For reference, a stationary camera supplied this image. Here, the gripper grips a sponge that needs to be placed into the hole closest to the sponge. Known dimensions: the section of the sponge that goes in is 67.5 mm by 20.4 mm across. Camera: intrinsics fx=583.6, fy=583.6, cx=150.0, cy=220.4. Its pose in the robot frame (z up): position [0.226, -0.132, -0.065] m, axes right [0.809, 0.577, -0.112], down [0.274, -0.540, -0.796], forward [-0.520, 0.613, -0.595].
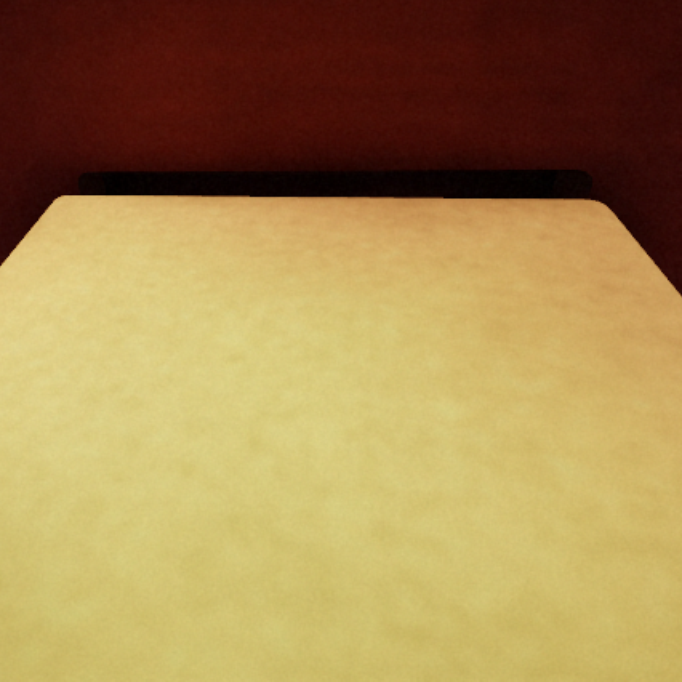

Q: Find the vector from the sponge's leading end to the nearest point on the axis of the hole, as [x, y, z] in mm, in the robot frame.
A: [1.0, 0.4, -1.9]
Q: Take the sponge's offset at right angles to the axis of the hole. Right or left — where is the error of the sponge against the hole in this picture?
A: Left
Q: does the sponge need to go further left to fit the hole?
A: no
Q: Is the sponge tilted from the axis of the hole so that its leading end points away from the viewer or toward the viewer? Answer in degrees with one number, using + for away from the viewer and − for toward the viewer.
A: 7
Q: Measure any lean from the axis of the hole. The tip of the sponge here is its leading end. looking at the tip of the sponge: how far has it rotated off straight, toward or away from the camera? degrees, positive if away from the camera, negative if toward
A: +7°
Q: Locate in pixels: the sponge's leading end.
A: (298, 258)
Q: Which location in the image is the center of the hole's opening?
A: (306, 232)
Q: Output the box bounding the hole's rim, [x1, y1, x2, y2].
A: [74, 169, 598, 295]
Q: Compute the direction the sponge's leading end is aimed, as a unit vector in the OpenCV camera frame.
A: [0.23, -0.50, 0.83]
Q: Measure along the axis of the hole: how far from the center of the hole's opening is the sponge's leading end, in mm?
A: 8.2 mm
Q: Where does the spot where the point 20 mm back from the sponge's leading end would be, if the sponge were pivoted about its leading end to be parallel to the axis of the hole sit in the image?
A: (293, 377)
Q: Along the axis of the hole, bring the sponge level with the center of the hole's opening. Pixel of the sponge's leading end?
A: (299, 221)
